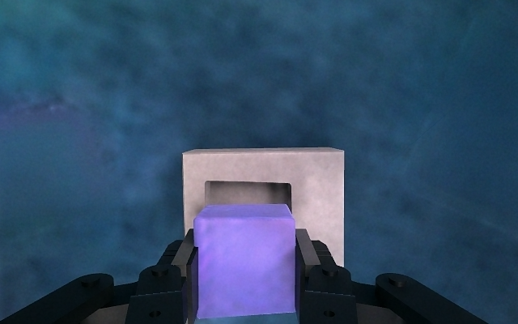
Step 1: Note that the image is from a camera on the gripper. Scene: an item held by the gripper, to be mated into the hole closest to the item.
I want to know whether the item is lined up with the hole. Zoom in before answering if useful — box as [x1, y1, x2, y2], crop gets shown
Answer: [140, 134, 330, 324]
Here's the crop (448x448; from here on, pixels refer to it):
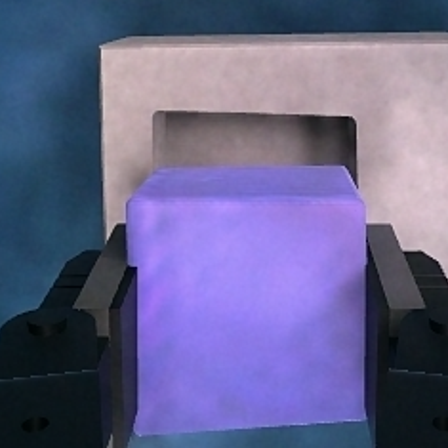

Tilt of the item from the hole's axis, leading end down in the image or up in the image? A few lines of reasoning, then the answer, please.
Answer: Leading end at (254, 254)
30 mm back along its center line: (251, 305)
If it were straight, that would be at (249, 311)
The difference has a component of 5.9 px up in the image
At about 6.12 px/mm, that's 5.9 / 6.12 = 1.0 mm
Its rear end leans asin(1.0 / 30) = 2° that way, so its leading end points down in the image
=> Down

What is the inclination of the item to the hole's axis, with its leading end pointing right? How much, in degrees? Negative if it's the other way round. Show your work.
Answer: Leading end at (254, 254)
30 mm back along its center line: (251, 305)
If it were straight, that would be at (249, 311)
The difference has a component of 1.4 px right
At about 6.28 px/mm, that's 1.4 / 6.28 = 0.2 mm
Its rear end leans asin(0.2 / 30) = 0° that way
=> 0

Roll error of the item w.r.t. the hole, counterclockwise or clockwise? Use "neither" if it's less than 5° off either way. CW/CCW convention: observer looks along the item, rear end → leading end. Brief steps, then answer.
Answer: Across its leading end, its midline runs from (156, 259) to (351, 249)
Matched to the hole, that would run from (155, 256) to (352, 253)
So it's rolled about 2° counterclockwise
=> neither

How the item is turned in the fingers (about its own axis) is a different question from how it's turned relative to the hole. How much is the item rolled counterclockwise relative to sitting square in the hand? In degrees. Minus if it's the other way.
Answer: 3

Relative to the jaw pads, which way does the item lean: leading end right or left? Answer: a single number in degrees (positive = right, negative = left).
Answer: 0

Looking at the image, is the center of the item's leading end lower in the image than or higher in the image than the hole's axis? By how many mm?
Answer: Lower, 5.6 mm

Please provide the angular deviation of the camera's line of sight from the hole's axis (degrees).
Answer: 14°

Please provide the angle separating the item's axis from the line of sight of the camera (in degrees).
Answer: 15°

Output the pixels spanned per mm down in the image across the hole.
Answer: 4.7

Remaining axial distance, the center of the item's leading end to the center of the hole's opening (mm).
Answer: Can't tell exactly from nearly end-on: about 2 to 22 mm. A side view would help.

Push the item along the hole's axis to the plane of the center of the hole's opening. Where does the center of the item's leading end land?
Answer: (255, 235)
